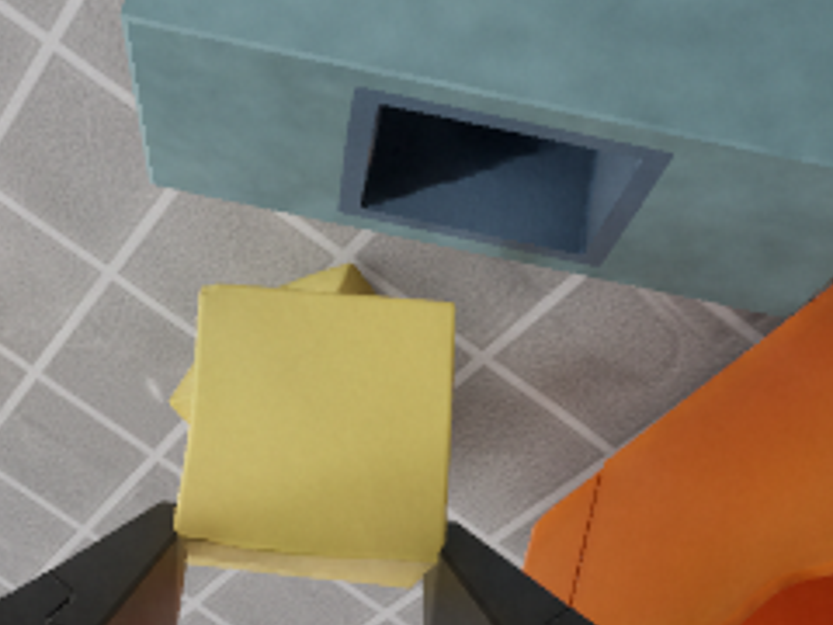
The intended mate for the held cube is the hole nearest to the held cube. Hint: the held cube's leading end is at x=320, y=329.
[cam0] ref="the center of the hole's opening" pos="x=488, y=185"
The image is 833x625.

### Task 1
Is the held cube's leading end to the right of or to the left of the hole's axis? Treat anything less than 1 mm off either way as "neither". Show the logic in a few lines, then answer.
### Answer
Leading end at x=320, y=329, hole at x=488, y=185
Gap along the axis ≈ 24.2 mm
Pushed straight in, it lands at x=352, y=181
Its miss has a component of 134.5 px to the left
Scale that way ≈ 6.72 px/mm
Offset = 134.5 / 6.72 = 20.0 mm
So: left
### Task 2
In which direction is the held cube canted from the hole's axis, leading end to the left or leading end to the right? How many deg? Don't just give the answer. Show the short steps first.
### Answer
Leading end at x=320, y=329
30 mm back along its center line: x=307, y=534
If it were straight, that would be at x=276, y=530
The difference has a component of 31.5 px to the right
At about 7.21 px/mm, that's 31.5 / 7.21 = 4.4 mm
Its back end leans asin(4.4 / 30) = 8° that way, so its leading end points to the left
So: left, 8 deg
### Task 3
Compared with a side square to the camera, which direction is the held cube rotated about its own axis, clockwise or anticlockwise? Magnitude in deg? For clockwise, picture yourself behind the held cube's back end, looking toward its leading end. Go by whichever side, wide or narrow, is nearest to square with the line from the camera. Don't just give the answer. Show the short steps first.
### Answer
Across its leading end, its midline runs from x=200, y=319 to x=438, y=338
Square to the camera, that would run from x=200, y=321 to x=439, y=336
So it's rolled about 3° clockwise
So: clockwise, 3 deg
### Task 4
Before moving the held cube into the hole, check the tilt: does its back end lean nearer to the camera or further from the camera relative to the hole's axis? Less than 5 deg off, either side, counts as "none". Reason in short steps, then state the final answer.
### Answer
If it were straight, the held cube would be seen about 72° from end-on
It's seen about 72° from end-on
Its back end leans 72 - 72 = 0°
So: none
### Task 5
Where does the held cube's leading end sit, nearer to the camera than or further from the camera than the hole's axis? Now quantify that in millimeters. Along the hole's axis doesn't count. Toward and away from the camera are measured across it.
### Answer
further, 8.0 mm
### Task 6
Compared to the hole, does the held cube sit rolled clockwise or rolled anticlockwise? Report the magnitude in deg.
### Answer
clockwise, 2 deg
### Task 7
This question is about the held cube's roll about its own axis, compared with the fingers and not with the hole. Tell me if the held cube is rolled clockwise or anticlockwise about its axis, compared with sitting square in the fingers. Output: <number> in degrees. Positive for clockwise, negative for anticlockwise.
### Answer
2
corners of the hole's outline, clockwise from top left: x=377, y=103, x=643, y=158, x=583, y=255, x=358, y=208
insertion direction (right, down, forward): [0.20, -0.92, 0.34]
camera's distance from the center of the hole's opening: 20.2 cm
